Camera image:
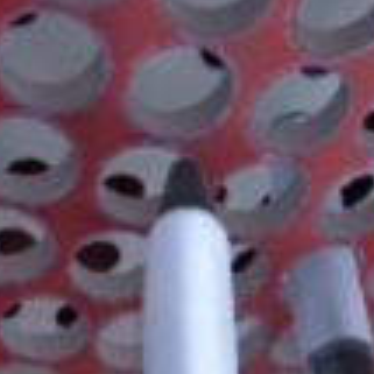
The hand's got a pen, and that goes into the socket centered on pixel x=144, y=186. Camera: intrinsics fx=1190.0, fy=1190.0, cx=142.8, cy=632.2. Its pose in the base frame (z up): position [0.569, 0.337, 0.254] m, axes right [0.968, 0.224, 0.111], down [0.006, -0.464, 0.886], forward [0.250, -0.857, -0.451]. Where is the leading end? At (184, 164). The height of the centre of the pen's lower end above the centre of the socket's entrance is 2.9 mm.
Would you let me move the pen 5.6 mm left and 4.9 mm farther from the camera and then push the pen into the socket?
Not yet. Tilt the pen's back end 6.3° right, pivoting on its leading end. Then make that move, and guide it straight in.
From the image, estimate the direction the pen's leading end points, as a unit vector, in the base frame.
[0.10, 0.05, -0.99]
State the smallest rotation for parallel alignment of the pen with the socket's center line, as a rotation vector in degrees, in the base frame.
[-3, 6, 0]
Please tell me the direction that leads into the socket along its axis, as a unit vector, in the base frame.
[0.00, 0.00, -1.00]
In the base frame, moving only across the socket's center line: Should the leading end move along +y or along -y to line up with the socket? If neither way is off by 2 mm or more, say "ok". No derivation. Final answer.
-y
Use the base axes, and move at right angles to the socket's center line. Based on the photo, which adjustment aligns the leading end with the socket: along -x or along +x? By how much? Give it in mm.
3.4 mm -x
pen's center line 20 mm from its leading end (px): (188, 286)
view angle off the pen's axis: 43.4°
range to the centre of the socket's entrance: 16.9 cm
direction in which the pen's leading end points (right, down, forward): [0.00, -0.90, 0.43]
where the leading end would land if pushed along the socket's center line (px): (182, 148)
